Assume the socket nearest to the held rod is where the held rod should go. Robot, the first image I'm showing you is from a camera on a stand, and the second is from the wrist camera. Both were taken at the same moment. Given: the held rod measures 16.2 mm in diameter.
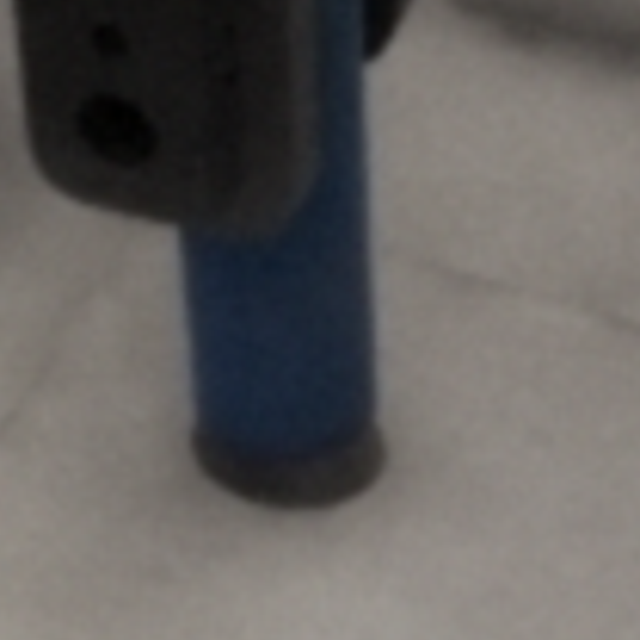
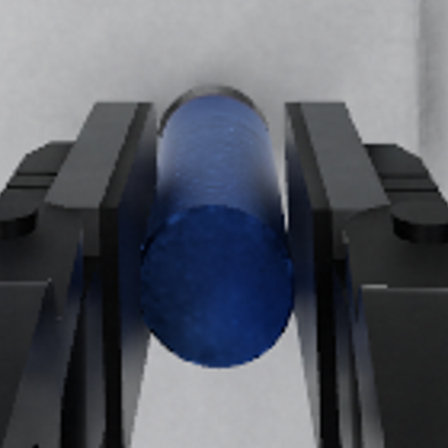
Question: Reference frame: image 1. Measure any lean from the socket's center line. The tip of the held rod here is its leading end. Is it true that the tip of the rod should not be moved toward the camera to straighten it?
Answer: No
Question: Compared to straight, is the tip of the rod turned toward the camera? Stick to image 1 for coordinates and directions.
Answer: No
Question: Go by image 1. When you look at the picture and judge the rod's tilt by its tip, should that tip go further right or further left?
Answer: The tip should go further left.
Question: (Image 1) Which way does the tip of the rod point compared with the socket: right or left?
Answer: Right
